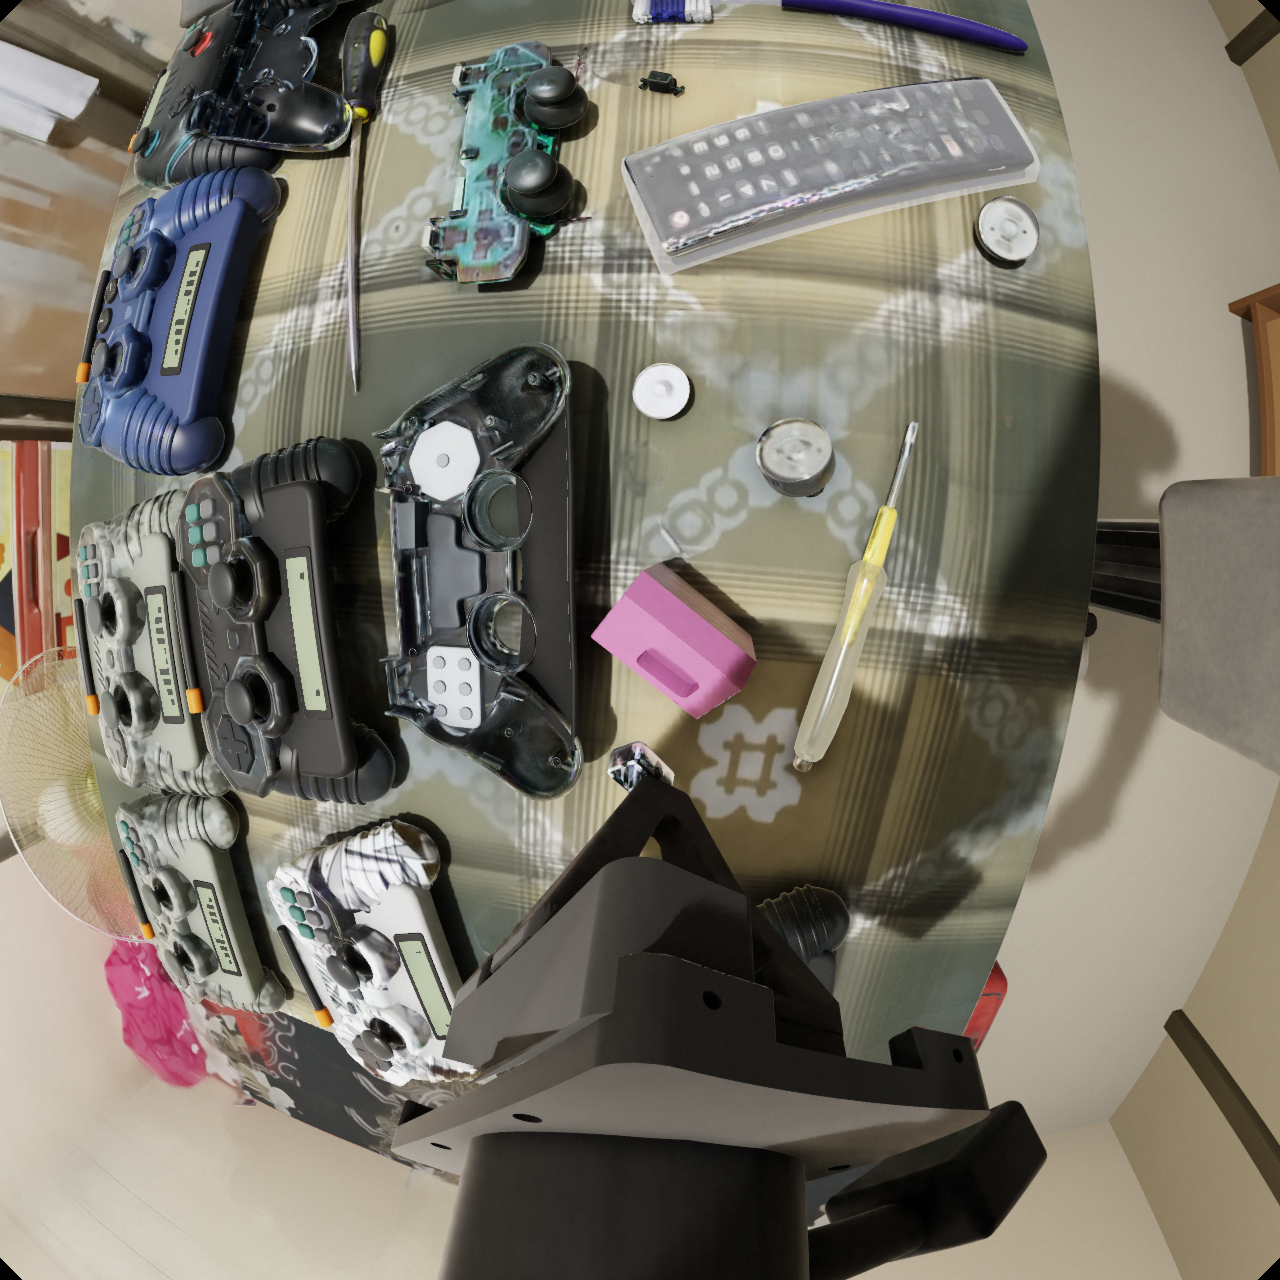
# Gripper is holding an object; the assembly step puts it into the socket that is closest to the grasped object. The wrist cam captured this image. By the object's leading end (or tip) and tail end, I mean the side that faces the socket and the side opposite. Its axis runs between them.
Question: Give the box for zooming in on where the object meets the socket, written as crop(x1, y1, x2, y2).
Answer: crop(560, 610, 810, 860)
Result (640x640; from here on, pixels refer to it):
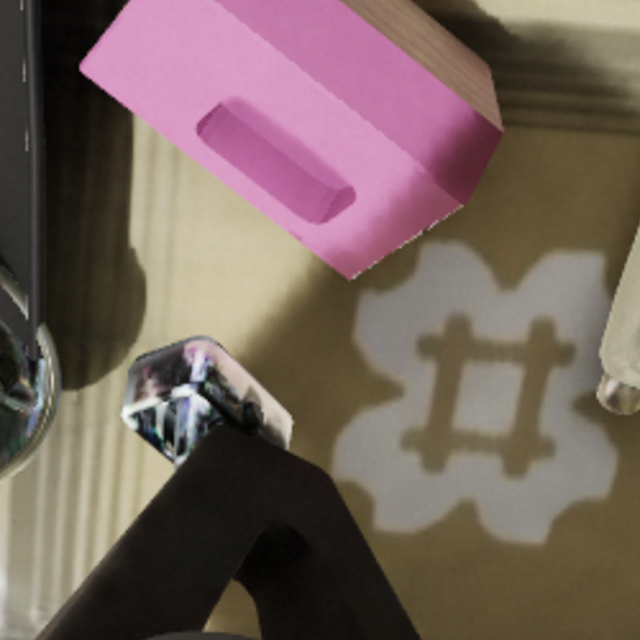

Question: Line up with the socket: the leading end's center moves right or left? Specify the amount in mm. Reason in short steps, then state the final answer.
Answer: Leading end at [212, 390], socket at [276, 161]
Gap along the axis ≈ 30.9 mm
Pushed straight in, it lands at [334, 189]
Its miss has a component of 63.6 px right
Scale that way ≈ 8.4 px/mm
Offset = 63.6 / 8.4 = 7.6 mm
=> Left, 7.6 mm

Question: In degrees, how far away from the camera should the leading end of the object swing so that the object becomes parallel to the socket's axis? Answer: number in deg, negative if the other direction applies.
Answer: -15

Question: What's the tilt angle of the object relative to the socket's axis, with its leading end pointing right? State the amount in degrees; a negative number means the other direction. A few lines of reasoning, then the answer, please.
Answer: Leading end at [212, 390]
10 mm back along its center line: [209, 467]
If it were straight, that would be at [167, 463]
The difference has a component of 37.0 px right
At about 9.54 px/mm, that's 37.0 / 9.54 = 3.9 mm
Its tail end leans asin(3.9 / 10) = 23° that way, so its leading end points left
=> -23

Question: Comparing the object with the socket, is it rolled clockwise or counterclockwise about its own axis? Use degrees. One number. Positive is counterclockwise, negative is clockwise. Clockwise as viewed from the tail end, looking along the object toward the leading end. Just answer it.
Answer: -27

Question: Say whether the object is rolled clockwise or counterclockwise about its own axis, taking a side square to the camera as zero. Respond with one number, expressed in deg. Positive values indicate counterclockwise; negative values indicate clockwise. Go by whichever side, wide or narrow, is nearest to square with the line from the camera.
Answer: 35

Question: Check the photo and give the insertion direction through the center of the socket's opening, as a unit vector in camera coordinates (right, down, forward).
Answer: [0.47, -0.67, 0.58]

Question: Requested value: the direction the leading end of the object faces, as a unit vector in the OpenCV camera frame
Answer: [0.03, -0.67, 0.74]

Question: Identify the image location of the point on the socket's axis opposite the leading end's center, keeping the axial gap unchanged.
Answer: [149, 358]
